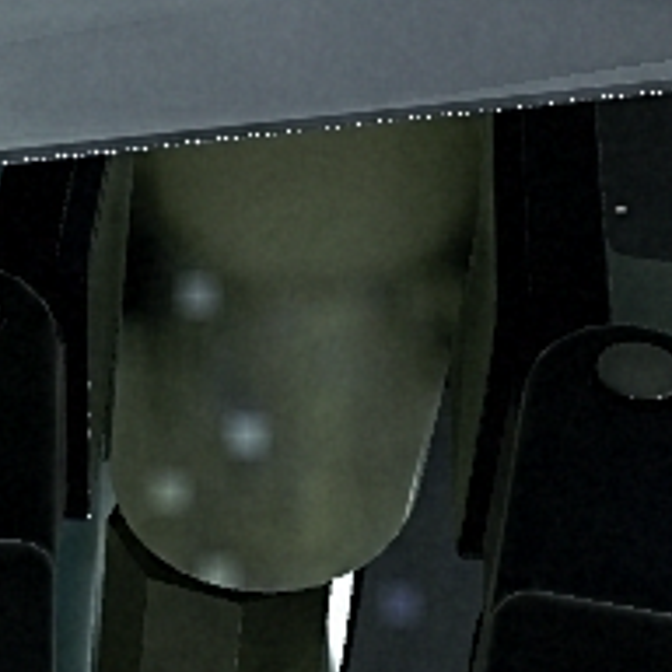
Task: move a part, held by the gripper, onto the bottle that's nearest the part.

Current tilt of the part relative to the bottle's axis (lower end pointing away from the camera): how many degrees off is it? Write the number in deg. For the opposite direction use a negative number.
+14
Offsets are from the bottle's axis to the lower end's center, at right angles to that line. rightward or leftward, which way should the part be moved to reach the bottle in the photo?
leftward
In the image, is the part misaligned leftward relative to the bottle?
No
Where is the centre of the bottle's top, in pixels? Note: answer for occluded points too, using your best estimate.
(233,522)
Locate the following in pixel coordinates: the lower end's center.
(263,475)
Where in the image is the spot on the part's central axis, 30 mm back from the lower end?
(296,203)
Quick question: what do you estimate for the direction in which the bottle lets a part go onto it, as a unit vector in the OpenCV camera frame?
[-0.06, 0.77, 0.63]
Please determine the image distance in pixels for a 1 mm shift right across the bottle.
12.2
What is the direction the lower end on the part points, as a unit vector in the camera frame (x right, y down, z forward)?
[-0.04, 0.60, 0.80]
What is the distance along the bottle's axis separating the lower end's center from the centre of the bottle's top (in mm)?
5 mm
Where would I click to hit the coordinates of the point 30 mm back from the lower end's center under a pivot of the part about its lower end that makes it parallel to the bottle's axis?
(300,143)
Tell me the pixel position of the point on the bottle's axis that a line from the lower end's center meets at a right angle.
(239,470)
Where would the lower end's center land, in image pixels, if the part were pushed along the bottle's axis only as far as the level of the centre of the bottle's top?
(257,527)
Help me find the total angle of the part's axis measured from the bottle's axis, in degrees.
14 deg
